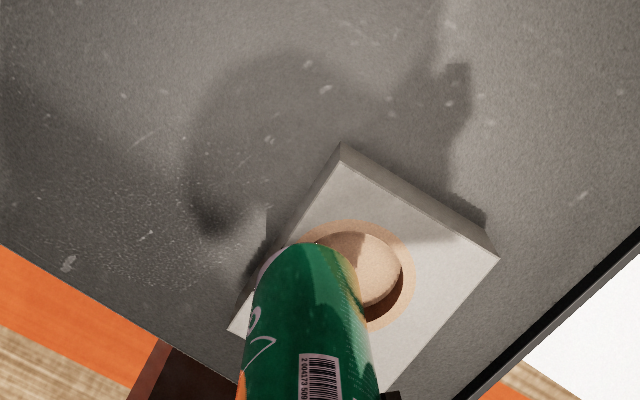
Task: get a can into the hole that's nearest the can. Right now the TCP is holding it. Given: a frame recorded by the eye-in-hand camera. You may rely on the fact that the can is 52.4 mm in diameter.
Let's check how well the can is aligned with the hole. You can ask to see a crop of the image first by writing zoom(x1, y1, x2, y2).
zoom(160, 120, 440, 400)
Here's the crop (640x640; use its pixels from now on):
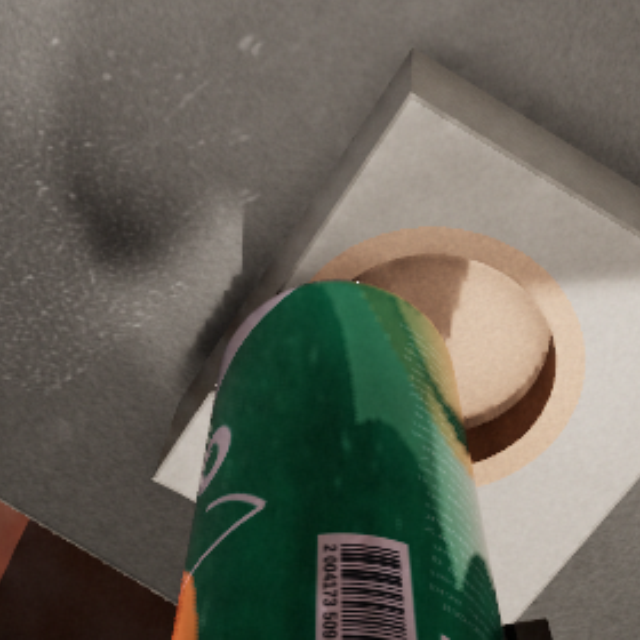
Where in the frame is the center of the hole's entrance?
(432, 365)
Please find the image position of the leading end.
(336, 370)
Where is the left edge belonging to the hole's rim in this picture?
(309, 357)
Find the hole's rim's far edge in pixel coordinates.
(423, 469)
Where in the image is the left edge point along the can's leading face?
(233, 366)
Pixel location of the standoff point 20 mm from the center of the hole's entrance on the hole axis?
(432, 413)
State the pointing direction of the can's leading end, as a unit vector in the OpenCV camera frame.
[-0.03, -0.35, 0.93]
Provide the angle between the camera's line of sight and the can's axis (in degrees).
29
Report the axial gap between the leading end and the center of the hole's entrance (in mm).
2.8
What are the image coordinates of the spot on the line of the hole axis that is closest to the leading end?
(432, 372)
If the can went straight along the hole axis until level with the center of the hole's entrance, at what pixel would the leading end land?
(337, 363)
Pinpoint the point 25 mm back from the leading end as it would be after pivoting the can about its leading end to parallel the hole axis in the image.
(328, 432)
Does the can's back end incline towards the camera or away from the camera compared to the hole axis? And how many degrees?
1° towards
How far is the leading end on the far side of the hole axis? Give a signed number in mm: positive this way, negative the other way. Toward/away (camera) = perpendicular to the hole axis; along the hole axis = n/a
1.1
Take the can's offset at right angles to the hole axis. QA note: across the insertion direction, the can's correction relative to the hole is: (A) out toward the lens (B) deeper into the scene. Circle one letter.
A
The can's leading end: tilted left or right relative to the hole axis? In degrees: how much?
4° left
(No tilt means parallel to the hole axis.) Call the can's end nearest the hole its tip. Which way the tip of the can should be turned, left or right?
It should be turned to the right.
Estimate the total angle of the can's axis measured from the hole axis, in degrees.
4
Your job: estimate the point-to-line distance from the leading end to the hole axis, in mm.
21.6
